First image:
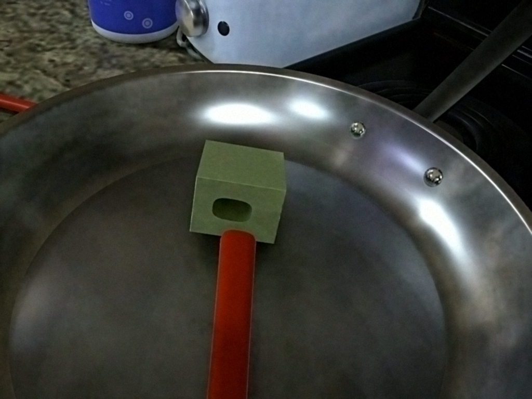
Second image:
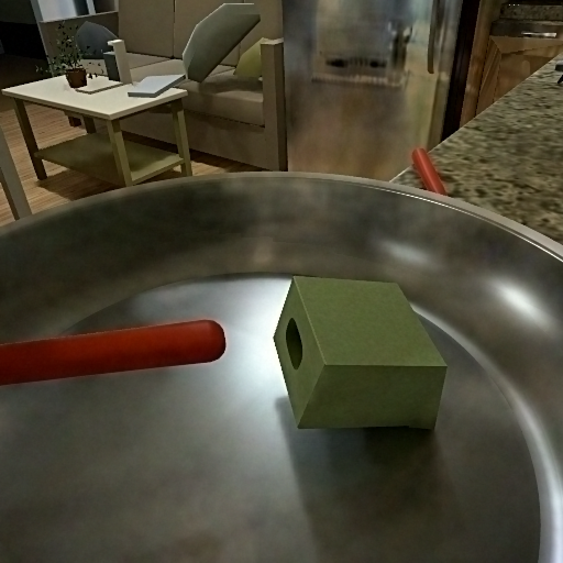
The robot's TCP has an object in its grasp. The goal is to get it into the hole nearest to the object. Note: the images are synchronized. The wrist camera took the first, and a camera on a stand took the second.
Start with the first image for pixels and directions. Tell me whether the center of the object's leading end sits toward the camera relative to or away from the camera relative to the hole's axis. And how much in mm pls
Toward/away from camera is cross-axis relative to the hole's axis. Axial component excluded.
Toward, 5.3 mm
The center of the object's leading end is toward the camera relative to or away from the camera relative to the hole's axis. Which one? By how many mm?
Toward, 5.3 mm
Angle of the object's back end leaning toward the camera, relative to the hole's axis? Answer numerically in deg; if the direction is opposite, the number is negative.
-11
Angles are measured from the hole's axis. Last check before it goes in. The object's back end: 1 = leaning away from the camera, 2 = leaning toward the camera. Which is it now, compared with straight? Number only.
1
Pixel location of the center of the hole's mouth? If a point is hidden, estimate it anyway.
x=232, y=210
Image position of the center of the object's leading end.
x=238, y=232
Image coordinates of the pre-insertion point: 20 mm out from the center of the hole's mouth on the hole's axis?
x=229, y=231
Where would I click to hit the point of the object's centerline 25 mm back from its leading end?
x=235, y=274
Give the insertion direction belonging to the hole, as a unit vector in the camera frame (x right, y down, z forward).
[0.00, -0.50, 0.86]
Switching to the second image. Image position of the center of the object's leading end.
x=224, y=338
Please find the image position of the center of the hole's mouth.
x=293, y=343
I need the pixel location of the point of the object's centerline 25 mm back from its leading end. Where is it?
x=151, y=347
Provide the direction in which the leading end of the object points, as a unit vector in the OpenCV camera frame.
[0.97, -0.09, 0.22]
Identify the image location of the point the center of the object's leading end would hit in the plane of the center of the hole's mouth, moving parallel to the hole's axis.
x=300, y=340
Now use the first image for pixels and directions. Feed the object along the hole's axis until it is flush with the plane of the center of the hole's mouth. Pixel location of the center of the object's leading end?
x=241, y=202
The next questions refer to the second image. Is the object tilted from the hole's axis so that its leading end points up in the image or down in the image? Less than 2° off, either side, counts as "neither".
Up
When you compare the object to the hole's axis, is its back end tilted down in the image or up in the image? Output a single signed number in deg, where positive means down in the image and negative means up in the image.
8
